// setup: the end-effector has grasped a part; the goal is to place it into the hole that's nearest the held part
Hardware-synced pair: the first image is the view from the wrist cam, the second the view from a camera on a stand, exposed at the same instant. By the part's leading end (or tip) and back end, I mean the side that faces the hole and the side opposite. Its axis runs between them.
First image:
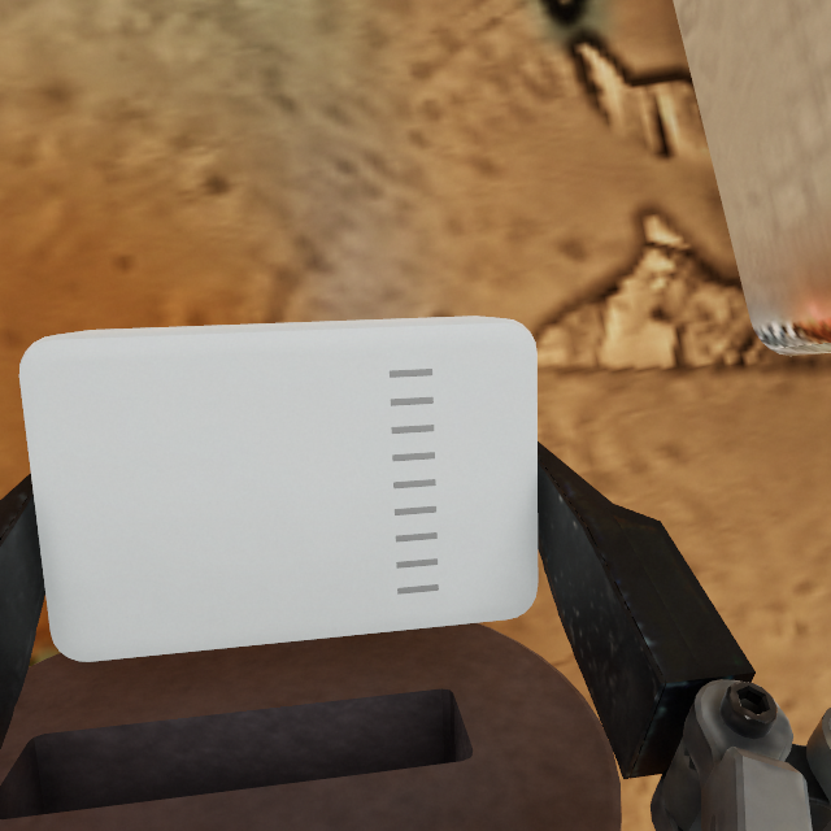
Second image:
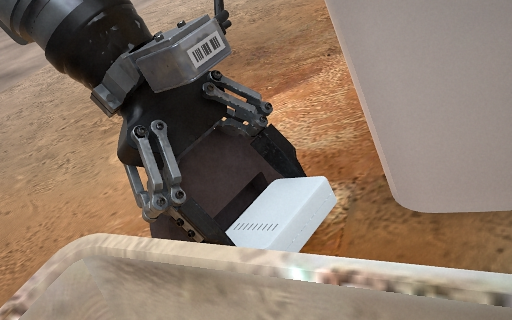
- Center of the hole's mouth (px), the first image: (244, 746)
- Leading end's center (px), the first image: (307, 616)
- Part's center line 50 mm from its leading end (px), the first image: (291, 336)
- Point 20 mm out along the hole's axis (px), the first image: (235, 644)
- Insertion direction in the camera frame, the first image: [0.04, 0.98, 0.17]
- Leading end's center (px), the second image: (250, 222)
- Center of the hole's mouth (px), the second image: (238, 212)
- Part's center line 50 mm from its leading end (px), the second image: (303, 222)
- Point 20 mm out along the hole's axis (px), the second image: (257, 211)
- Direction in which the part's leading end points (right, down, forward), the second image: [-0.71, 0.07, 0.70]
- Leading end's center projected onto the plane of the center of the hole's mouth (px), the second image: (228, 222)
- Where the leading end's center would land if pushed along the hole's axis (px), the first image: (316, 737)

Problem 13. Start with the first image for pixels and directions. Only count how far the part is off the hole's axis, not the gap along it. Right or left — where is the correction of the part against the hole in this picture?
Left

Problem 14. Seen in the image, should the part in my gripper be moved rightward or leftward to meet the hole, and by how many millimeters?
Leftward, 13.0 mm

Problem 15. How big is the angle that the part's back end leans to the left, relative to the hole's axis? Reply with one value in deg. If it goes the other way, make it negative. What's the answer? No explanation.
-0.6

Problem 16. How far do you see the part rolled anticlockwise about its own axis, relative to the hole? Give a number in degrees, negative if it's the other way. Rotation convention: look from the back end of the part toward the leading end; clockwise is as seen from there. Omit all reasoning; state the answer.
1.0

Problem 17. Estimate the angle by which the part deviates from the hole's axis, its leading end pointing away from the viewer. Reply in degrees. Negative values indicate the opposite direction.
-0.5
